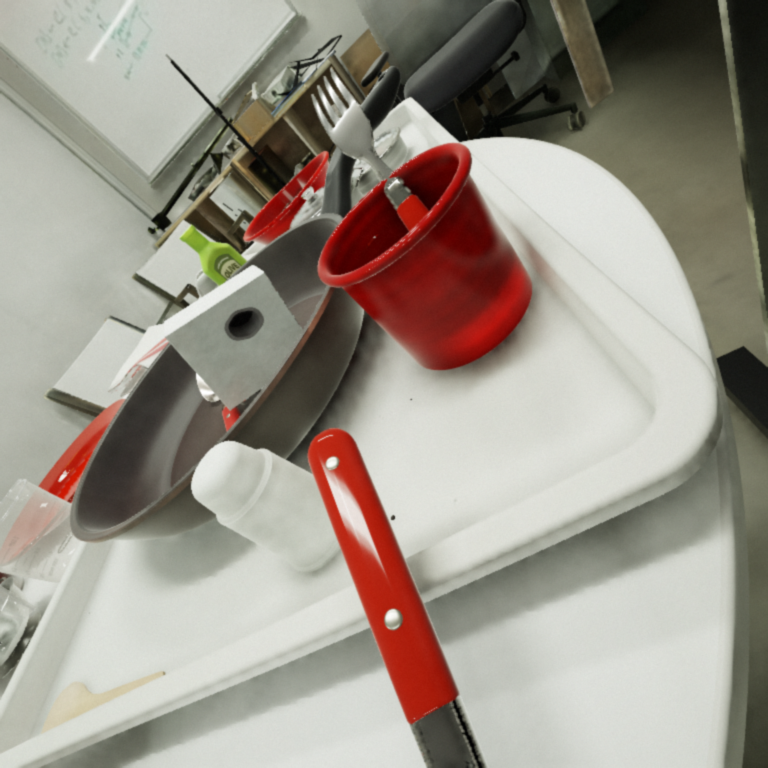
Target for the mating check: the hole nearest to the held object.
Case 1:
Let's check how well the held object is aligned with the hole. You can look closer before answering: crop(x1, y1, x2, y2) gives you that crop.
crop(100, 200, 480, 580)
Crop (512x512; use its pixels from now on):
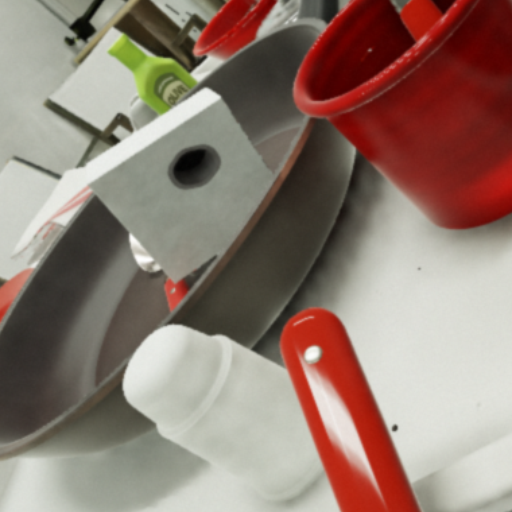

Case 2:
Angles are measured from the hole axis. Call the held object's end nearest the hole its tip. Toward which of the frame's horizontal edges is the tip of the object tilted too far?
Toward the top edge

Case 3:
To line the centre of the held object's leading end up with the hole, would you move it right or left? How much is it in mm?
right, 0.3 mm

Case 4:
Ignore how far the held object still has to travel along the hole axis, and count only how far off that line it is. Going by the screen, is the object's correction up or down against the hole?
The correction is down on the screen.

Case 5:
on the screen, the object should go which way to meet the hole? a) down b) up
a

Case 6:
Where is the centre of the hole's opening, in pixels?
[194, 167]

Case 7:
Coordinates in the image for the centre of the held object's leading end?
[302, 314]

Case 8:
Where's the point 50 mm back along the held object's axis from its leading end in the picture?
[372, 486]

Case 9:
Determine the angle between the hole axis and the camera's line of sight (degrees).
15°

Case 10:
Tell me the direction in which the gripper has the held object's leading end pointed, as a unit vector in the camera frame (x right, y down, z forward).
[-0.38, -0.66, 0.64]

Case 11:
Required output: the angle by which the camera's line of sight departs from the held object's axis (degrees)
52°

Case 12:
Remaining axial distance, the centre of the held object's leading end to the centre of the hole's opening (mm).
Unclear from this far: about 186 to 220 mm. A closer look would help.

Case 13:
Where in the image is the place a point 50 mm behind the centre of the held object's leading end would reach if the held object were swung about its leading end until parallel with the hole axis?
[382, 424]

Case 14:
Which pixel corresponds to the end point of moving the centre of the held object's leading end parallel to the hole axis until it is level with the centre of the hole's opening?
[193, 162]
